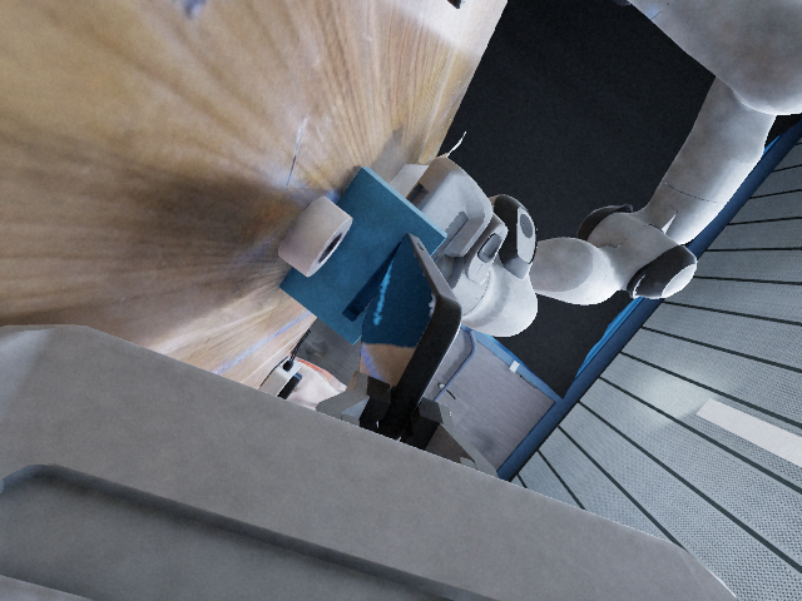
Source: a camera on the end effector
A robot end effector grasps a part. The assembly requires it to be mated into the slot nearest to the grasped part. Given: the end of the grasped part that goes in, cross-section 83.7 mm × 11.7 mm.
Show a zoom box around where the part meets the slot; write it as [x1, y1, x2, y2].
[160, 140, 560, 540]
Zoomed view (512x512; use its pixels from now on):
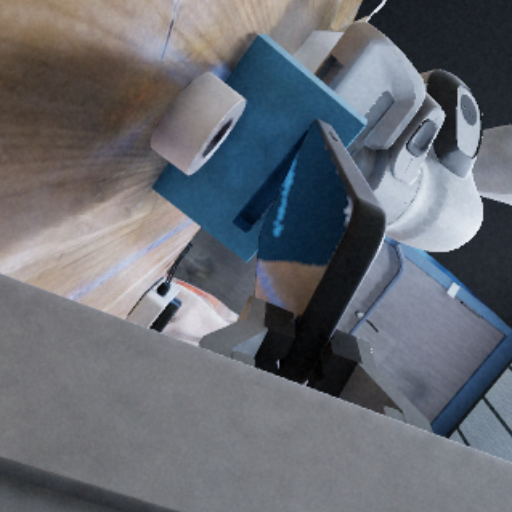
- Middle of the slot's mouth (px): (275, 184)
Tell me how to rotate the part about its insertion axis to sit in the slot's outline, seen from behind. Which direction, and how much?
Clockwise, 13 degrees
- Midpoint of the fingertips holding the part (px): (299, 333)
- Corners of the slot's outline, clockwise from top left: (307, 128), (324, 142), (247, 234), (231, 222)
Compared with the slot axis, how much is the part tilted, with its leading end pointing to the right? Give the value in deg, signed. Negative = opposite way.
-13
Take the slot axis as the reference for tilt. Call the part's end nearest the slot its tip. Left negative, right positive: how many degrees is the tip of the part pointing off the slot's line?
-13°
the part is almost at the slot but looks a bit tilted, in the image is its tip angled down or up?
its tip is angled down.
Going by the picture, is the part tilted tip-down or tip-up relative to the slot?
tip-down
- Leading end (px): (293, 180)
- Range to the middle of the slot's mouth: 32.2 cm
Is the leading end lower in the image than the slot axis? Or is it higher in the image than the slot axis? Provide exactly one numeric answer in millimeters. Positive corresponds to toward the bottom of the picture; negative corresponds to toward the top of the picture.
-7.7
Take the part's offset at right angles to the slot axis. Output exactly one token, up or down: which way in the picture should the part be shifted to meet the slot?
down
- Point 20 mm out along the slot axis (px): (268, 194)
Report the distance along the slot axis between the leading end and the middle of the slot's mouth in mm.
Hard to tell at this size: roughly 0 to 32 mm. A closer look would settle it.
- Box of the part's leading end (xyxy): [261, 124, 326, 232]
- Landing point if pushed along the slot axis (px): (297, 174)
